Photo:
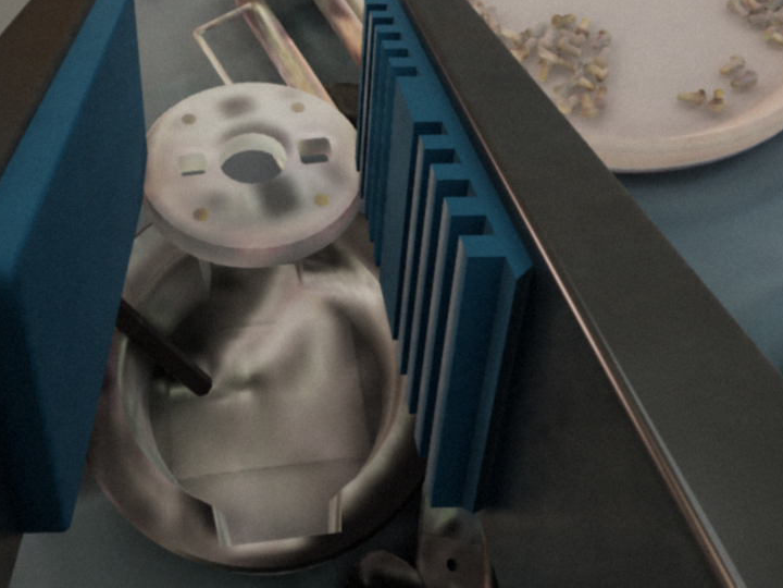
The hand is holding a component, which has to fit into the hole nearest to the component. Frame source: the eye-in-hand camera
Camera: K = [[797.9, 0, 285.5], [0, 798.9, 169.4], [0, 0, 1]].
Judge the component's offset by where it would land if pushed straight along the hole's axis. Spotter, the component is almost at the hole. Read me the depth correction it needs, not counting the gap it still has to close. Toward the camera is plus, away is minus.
+15 mm
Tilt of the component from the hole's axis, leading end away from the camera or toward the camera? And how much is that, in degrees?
toward, 14.1°
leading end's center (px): [252, 174]
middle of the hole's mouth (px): [262, 357]
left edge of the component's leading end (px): [138, 180]
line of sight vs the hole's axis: 14.3°
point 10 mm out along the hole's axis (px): [260, 336]
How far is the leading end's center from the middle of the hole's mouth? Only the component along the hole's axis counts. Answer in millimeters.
Unclear from nearly end-on: roughly 17 to 28 mm. A side view would settle it.
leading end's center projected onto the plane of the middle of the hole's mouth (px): [258, 251]
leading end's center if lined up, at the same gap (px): [257, 300]
